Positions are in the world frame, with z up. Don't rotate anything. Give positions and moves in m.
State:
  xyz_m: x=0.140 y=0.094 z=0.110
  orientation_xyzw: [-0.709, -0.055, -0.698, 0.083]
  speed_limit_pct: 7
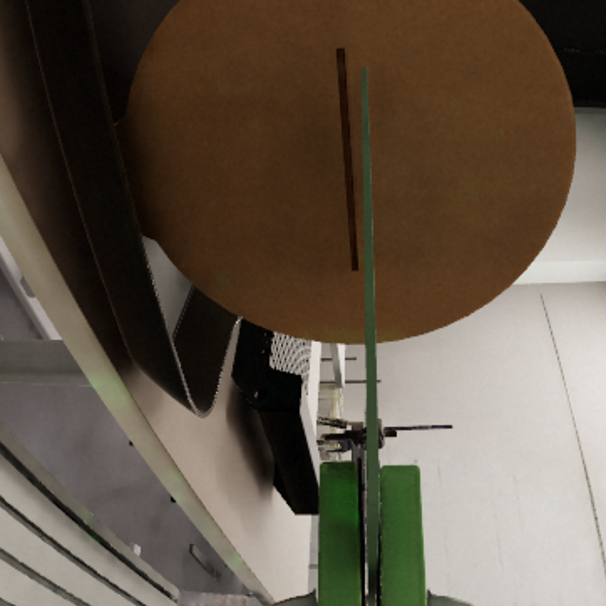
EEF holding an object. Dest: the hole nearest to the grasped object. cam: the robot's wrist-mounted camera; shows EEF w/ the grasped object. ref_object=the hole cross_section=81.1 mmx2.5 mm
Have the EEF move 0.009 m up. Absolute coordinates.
x=0.140 y=0.094 z=0.119
